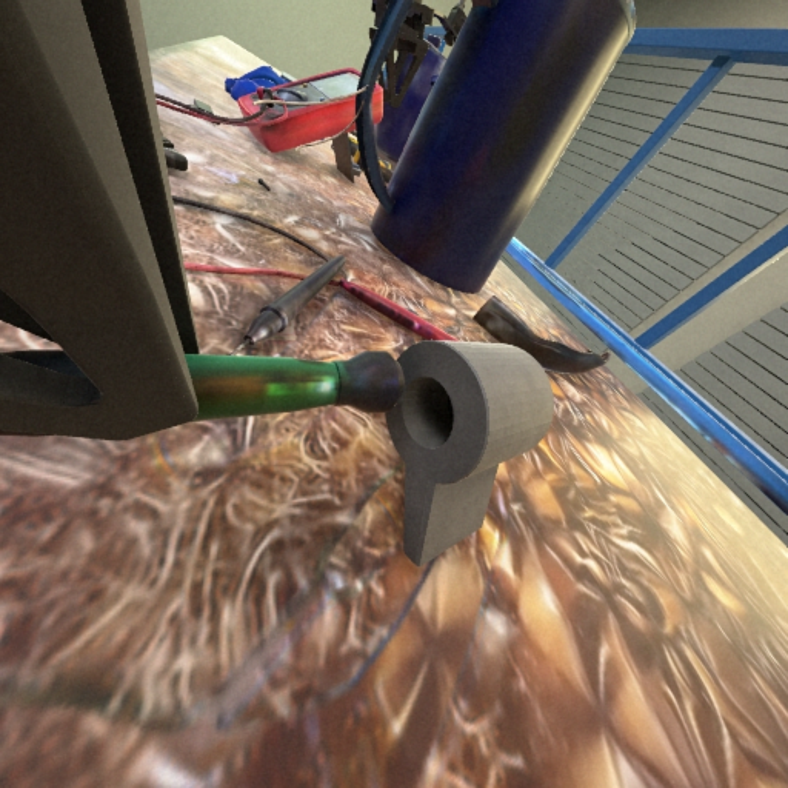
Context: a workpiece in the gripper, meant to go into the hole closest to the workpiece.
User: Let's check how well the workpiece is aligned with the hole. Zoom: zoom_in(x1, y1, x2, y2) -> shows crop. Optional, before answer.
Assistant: zoom_in(160, 120, 570, 530)
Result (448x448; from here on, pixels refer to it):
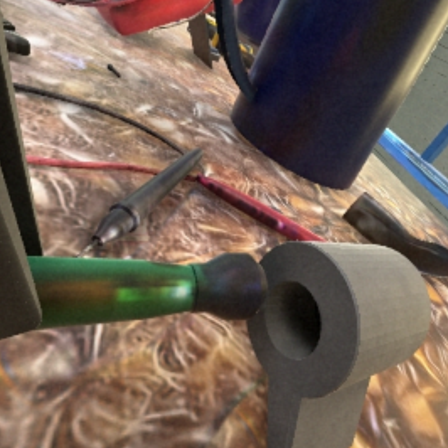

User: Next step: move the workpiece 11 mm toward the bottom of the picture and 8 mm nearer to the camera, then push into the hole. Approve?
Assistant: No. Tilt the workpiece's tail end 2.4 degrees toward the bottom of the picture and 7.7 degrees nearer to the camera, pivoting on its leading end. Then make that move, and guide it straight in.

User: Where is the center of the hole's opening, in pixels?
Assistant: [290, 320]

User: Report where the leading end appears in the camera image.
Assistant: [255, 286]

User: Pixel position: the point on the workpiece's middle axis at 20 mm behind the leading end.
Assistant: [188, 288]

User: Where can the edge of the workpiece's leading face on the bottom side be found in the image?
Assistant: [257, 313]

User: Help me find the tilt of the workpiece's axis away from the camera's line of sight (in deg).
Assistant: 60.6

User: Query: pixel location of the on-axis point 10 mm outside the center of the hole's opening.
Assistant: [262, 324]

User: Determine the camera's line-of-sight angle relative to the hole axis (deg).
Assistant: 46.8

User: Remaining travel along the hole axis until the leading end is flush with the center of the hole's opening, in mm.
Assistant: 4 mm

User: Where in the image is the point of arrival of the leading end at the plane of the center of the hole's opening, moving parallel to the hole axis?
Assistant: [267, 285]
